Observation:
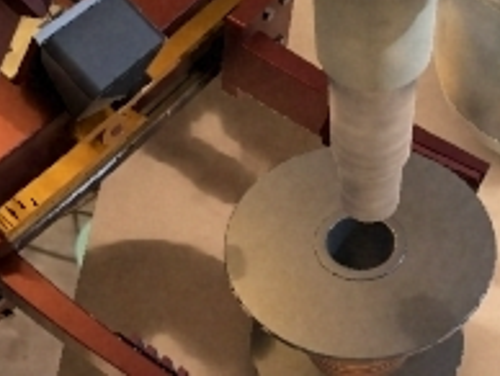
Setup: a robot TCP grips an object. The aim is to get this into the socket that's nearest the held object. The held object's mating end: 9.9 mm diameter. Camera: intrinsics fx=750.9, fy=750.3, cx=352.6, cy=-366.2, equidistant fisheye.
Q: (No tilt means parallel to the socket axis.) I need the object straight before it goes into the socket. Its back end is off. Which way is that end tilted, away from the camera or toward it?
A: Toward the camera.
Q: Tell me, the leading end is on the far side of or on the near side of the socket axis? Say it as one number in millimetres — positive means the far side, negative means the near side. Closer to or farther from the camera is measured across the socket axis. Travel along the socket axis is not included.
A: -6.9
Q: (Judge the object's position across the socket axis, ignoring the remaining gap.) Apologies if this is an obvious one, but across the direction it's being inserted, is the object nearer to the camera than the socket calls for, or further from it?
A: nearer
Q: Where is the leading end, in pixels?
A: (369, 200)
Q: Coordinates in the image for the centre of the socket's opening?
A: (360, 242)
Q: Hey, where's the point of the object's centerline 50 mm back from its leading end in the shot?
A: (374, 22)
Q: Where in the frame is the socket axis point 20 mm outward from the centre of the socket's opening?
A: (361, 195)
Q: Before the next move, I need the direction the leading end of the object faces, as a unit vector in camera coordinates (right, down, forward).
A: [0.00, 0.94, 0.33]
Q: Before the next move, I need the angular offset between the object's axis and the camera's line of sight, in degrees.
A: 27.4°
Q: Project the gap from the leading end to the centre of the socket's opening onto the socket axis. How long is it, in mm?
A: 29.5 mm
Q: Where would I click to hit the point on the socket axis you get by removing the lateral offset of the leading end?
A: (362, 169)
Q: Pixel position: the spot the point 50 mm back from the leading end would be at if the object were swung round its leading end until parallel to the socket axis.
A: (376, 4)
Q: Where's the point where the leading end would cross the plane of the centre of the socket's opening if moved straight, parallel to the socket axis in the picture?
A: (366, 269)
